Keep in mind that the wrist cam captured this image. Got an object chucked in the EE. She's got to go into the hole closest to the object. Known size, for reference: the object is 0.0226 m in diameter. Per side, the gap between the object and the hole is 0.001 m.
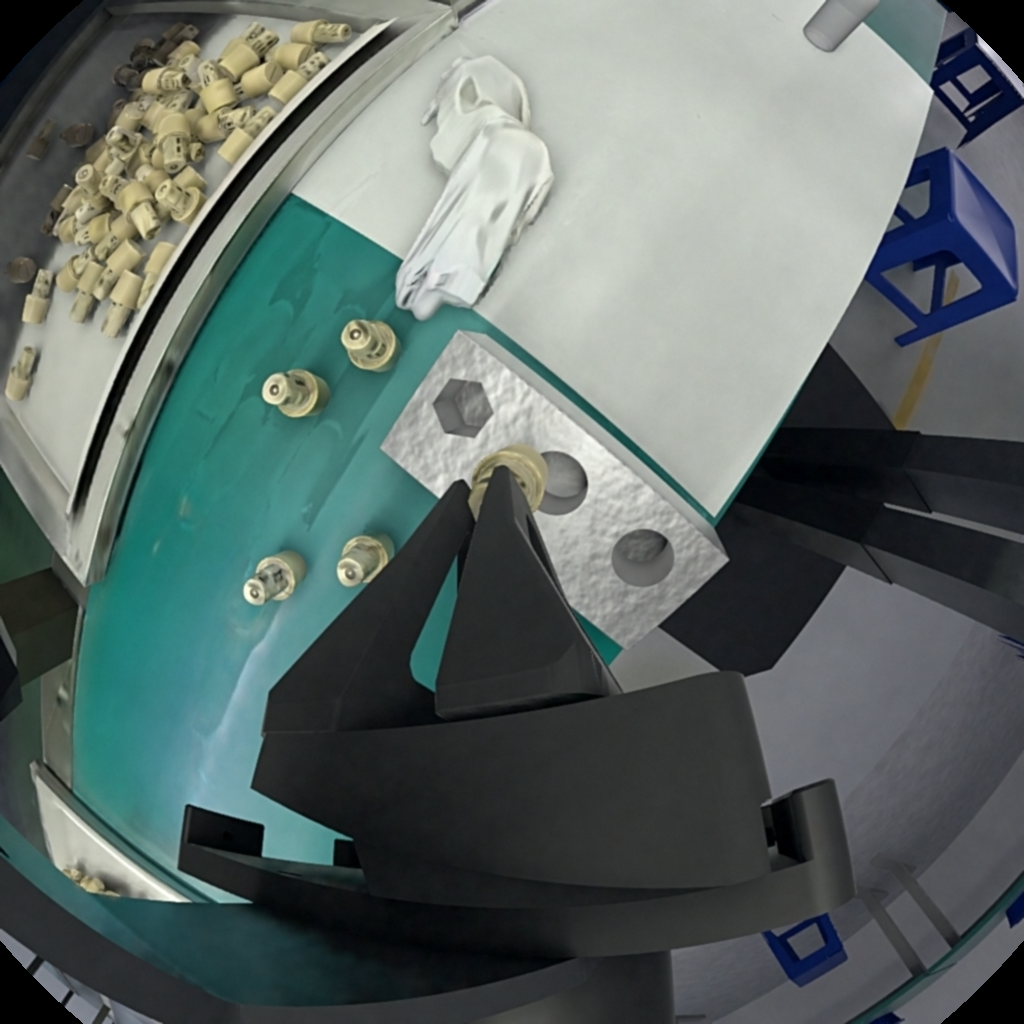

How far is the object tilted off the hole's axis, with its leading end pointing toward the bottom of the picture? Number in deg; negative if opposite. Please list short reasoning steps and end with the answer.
Leading end at x=519, y=472
10 mm back along its center line: x=513, y=479
If it were straight, that would be at x=512, y=479
The difference has a component of 0.4 px toward the bottom of the picture
At about 2.99 px/mm, that's 0.4 / 2.99 = 0.1 mm
Its rear end leans asin(0.1 / 10) = 1° that way, so its leading end points toward the top of the picture
Answer: -1
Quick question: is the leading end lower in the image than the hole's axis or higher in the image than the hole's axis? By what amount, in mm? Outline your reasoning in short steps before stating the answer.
Leading end at x=519, y=472, hole at x=554, y=483
Gap along the axis ≈ 10.0 mm
Pushed straight in, it lands at x=525, y=465
Its miss has a component of 16.3 px toward the top of the picture
Scale that way ≈ 2.67 px/mm
Offset = 16.3 / 2.67 = 6.1 mm
Answer: 6.1 mm higher
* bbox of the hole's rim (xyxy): [521, 450, 588, 515]
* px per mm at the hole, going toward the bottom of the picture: 2.7
